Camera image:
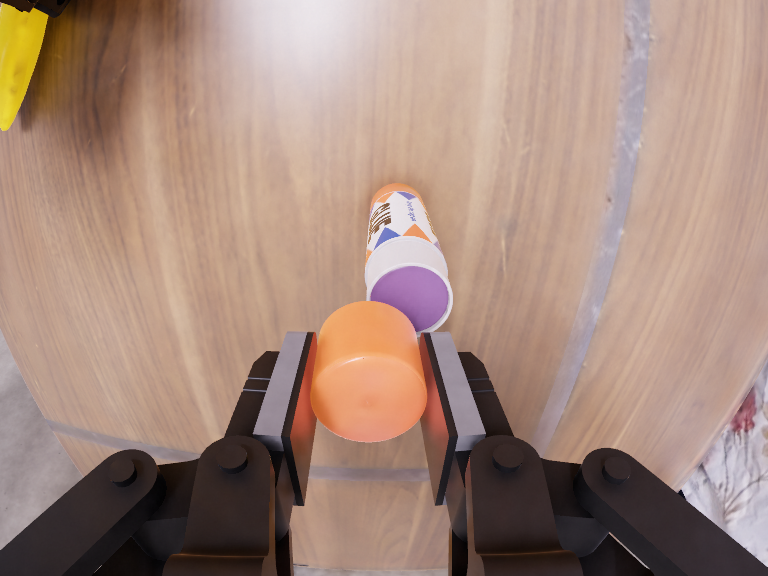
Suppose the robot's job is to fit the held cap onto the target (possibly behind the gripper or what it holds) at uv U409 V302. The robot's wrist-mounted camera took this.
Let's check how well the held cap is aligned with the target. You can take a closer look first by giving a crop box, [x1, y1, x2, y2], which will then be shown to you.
[250, 250, 500, 500]
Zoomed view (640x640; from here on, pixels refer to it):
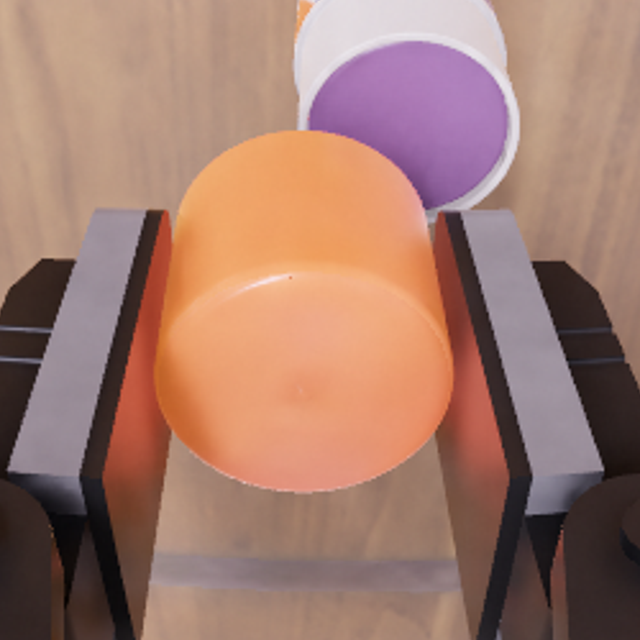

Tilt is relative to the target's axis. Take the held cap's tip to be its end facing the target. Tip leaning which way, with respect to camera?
Away from the camera.

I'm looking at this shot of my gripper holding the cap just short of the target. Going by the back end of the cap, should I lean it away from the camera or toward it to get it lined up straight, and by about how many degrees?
Away from the camera, 4°

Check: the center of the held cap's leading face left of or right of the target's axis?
Left

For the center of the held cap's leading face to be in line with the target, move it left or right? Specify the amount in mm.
Right, 12 mm

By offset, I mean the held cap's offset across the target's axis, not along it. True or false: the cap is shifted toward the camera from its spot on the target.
False

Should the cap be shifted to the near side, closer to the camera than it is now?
Yes
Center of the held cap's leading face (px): (301, 243)
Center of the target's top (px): (409, 135)
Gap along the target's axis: 9 mm
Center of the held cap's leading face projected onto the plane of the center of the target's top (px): (303, 197)
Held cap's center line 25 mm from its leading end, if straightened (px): (294, 411)
